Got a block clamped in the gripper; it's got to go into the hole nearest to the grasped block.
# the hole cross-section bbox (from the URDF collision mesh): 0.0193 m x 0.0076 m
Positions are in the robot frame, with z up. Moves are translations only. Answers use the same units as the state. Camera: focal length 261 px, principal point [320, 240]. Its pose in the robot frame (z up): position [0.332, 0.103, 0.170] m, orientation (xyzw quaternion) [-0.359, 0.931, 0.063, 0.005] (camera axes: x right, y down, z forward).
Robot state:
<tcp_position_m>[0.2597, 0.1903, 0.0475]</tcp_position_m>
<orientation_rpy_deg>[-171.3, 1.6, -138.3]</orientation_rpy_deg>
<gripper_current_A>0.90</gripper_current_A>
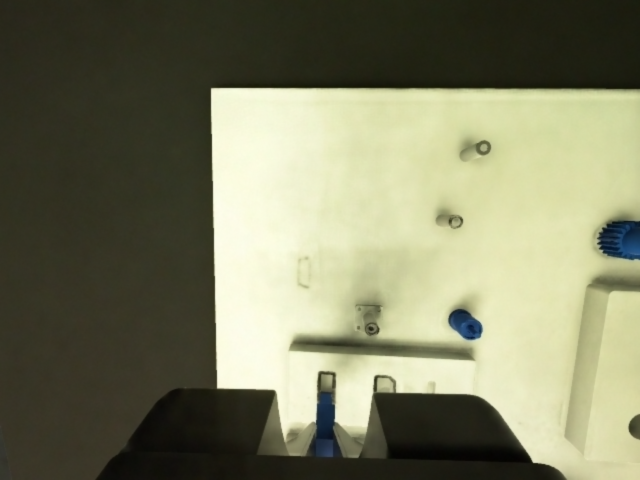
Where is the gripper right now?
[0.2597, 0.1903, 0.0475]
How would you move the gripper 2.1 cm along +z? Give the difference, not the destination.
[0.0000, 0.0000, 0.0210]
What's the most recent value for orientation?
[-171.3, 1.6, -138.3]
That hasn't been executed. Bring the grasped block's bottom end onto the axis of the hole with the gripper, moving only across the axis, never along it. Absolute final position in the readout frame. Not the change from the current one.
[0.2581, 0.1921, 0.0475]
